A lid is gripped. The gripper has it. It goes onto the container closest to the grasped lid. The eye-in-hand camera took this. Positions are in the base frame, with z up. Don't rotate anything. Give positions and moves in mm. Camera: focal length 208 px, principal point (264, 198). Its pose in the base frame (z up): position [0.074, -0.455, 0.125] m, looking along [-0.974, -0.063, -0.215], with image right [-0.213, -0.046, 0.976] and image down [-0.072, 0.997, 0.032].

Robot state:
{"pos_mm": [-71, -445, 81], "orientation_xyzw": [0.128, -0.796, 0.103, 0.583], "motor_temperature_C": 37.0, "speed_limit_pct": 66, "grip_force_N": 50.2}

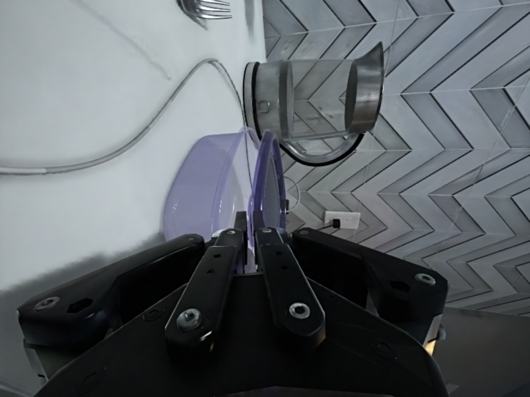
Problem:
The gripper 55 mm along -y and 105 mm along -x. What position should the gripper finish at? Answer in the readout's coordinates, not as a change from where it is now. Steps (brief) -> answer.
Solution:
Now at [-71, -445, 81]
Move by [-105, -55, 0]
x: -71 - 105 = -176
y: -445 - 55 = -500
z: 81 + 0 = 81
Final answer: [-176, -500, 81]
